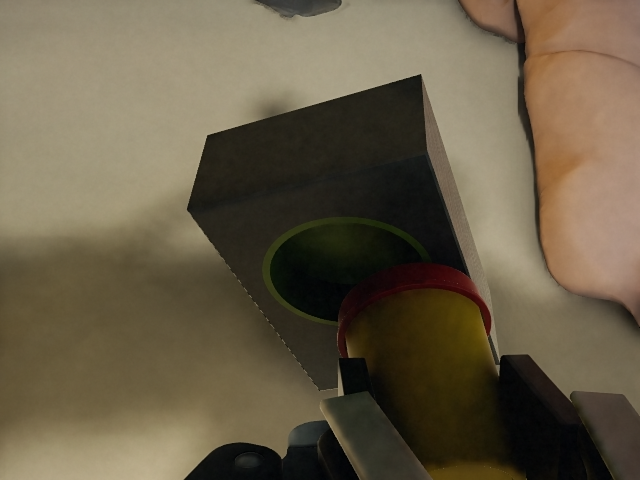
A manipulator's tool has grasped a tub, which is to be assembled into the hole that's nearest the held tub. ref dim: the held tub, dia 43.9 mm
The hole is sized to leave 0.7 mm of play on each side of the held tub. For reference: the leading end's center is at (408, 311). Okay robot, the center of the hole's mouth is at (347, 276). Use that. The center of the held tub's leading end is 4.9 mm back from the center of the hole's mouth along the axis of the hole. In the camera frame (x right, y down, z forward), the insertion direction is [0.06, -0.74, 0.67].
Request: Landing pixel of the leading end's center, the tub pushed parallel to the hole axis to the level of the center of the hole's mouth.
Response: (408, 297)
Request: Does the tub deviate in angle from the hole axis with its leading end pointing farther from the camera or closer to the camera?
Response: Farther
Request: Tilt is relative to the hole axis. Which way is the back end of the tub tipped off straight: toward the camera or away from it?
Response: The back end is tipped toward the camera.
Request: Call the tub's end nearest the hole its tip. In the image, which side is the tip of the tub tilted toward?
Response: Left
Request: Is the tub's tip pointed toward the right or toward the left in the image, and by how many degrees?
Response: Toward the left, 8°
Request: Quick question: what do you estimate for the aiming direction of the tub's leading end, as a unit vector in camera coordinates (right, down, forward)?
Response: [-0.08, -0.68, 0.73]
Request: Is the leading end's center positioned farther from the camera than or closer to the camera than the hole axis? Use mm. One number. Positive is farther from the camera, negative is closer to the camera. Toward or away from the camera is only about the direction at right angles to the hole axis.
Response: 9.7
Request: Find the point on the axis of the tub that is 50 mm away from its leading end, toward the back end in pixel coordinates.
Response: (445, 470)
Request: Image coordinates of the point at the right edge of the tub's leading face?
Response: (479, 304)
